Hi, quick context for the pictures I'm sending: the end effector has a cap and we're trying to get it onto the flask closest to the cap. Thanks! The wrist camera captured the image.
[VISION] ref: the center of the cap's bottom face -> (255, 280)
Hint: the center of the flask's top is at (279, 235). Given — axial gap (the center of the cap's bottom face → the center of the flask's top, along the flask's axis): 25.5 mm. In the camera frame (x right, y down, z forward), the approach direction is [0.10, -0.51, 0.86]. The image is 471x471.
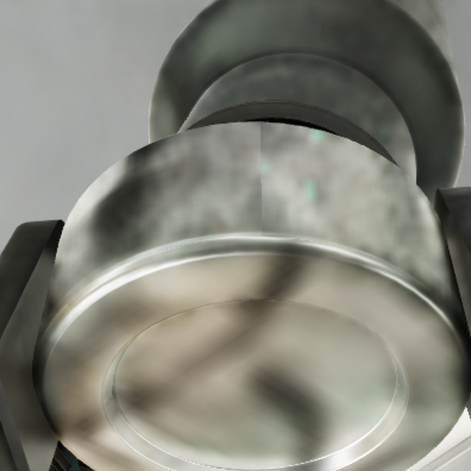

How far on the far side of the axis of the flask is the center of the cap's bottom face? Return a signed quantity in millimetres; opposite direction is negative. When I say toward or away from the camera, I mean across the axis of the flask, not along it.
-5.1

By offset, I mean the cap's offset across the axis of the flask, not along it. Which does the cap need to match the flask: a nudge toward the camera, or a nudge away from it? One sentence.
It needs a nudge away from the camera.

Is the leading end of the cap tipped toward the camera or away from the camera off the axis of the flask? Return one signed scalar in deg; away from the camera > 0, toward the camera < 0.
-13

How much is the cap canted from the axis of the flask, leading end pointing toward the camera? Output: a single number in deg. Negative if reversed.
13

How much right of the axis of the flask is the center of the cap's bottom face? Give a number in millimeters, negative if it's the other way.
-1.7

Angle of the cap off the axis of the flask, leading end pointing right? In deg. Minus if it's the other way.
-12
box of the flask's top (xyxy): [144, 100, 418, 349]
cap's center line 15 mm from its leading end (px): (256, 358)
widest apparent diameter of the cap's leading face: 389 px
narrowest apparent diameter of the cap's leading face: 276 px
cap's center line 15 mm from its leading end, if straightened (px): (239, 336)
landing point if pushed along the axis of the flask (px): (276, 208)
